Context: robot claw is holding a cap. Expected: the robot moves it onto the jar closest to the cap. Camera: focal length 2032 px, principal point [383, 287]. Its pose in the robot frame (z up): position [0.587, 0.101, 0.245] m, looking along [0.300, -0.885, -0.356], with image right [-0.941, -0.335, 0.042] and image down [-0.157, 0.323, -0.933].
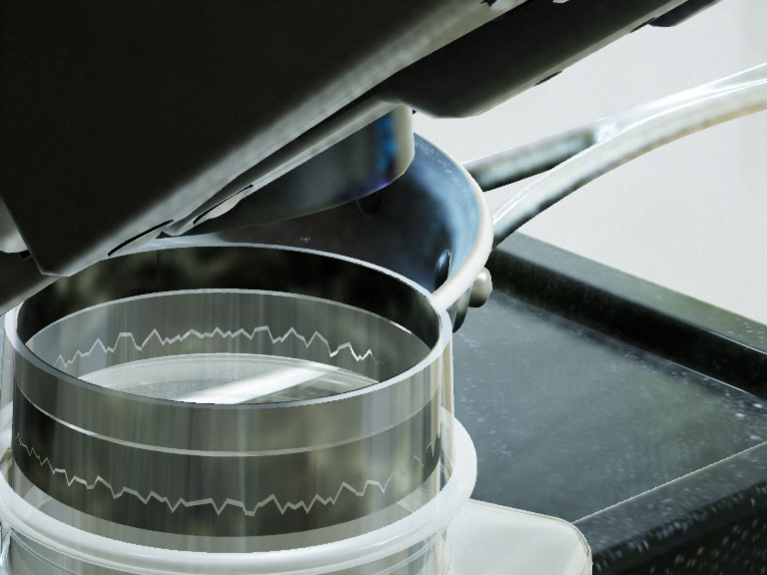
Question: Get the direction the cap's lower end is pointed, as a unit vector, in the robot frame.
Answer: [-0.12, 0.03, -0.99]
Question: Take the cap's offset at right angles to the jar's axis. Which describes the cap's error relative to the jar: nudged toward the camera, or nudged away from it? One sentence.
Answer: It's nudged away from the camera.
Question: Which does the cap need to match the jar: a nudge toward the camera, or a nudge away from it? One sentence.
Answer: It needs a nudge toward the camera.
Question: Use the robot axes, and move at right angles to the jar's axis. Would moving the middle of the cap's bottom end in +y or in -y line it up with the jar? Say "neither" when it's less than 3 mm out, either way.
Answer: neither
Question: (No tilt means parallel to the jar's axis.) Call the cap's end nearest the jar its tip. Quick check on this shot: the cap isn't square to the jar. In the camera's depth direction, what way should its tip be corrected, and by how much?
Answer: Away from the camera, 4°
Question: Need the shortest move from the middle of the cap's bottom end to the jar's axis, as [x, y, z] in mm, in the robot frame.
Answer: [-8.2, -0.4, 0.0]
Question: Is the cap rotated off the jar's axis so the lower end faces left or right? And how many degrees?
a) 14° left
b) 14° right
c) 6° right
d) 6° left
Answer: c
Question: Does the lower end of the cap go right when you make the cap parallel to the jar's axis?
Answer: No
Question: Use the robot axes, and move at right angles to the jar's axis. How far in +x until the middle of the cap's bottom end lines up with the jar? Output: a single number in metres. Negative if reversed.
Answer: -0.008
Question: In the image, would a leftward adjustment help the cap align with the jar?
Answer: No
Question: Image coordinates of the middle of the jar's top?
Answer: [230, 317]
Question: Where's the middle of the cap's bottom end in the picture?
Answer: [160, 173]
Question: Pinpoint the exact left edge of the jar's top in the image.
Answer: [2, 315]
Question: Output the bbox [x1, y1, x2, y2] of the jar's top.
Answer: [2, 242, 451, 409]
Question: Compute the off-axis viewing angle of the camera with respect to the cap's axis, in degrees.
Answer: 77°
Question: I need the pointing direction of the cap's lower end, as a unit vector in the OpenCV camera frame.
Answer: [0.06, 0.95, 0.29]
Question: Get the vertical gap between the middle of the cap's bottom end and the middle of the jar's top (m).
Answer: 0.015 m
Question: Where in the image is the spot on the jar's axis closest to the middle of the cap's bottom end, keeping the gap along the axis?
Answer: [232, 183]
